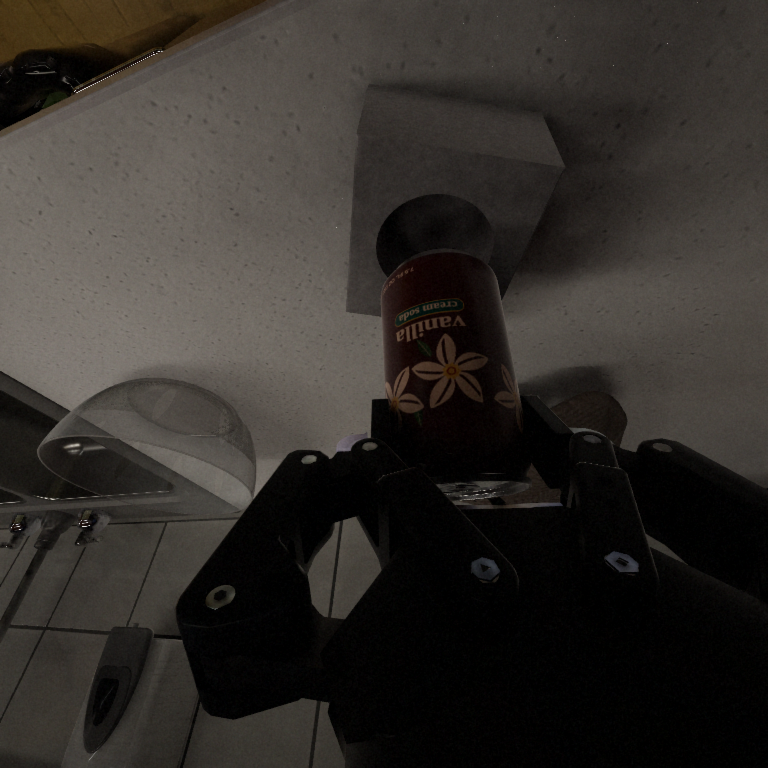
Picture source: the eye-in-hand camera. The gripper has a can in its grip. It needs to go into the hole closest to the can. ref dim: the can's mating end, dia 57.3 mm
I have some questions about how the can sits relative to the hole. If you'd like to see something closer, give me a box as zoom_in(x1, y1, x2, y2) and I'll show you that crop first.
zoom_in(210, 90, 630, 510)
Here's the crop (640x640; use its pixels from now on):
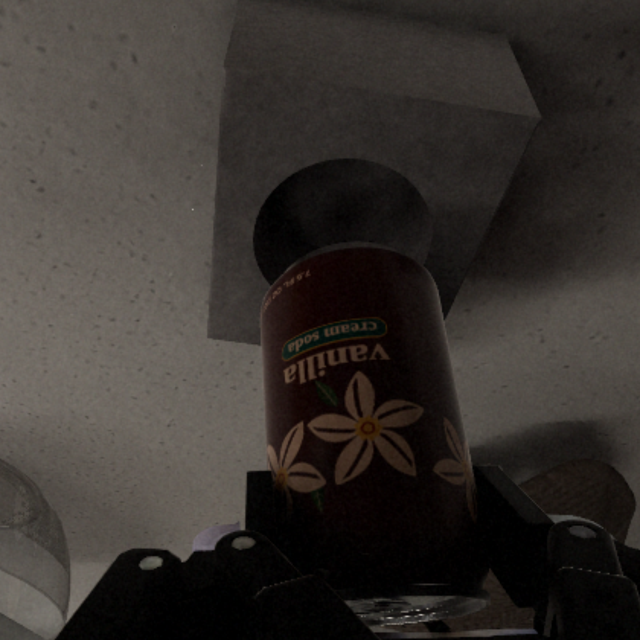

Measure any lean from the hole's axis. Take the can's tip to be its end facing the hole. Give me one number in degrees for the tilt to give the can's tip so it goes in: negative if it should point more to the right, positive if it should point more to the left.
-4.1°

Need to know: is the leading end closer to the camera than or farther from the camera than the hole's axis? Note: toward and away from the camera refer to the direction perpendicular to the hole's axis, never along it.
Farther

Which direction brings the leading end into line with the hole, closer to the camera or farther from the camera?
Closer

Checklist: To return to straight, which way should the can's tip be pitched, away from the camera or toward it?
The tip should be pitched 13.4° away from the camera.

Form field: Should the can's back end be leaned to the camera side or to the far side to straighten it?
The back end should be leaned 13.4° to the camera side.

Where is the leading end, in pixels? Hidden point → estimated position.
x=345, y=290

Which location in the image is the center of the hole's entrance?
x=340, y=245

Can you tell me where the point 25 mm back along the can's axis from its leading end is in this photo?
x=352, y=354

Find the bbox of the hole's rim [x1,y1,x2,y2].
[253, 158, 431, 313]

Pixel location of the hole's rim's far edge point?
x=342, y=313

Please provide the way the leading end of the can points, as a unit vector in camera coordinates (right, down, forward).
[-0.04, -0.91, 0.40]

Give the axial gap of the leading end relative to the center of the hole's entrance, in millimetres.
11

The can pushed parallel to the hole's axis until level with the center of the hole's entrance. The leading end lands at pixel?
x=344, y=268
